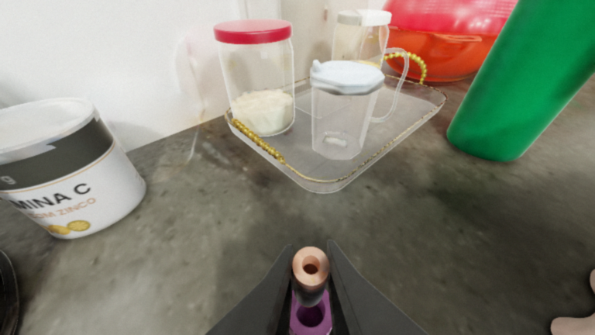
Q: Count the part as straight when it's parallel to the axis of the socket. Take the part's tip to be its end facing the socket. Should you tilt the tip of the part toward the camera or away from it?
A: toward

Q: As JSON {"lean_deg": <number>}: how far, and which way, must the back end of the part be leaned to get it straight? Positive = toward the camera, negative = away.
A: {"lean_deg": -7}

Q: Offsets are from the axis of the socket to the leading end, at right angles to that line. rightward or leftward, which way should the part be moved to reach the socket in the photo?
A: rightward

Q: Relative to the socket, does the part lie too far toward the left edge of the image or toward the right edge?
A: It lies too far toward the left edge.

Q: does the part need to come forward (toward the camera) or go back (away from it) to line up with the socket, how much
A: forward, 6.0 mm

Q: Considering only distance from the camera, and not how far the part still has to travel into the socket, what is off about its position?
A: It is too far from the camera

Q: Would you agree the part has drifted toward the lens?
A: No
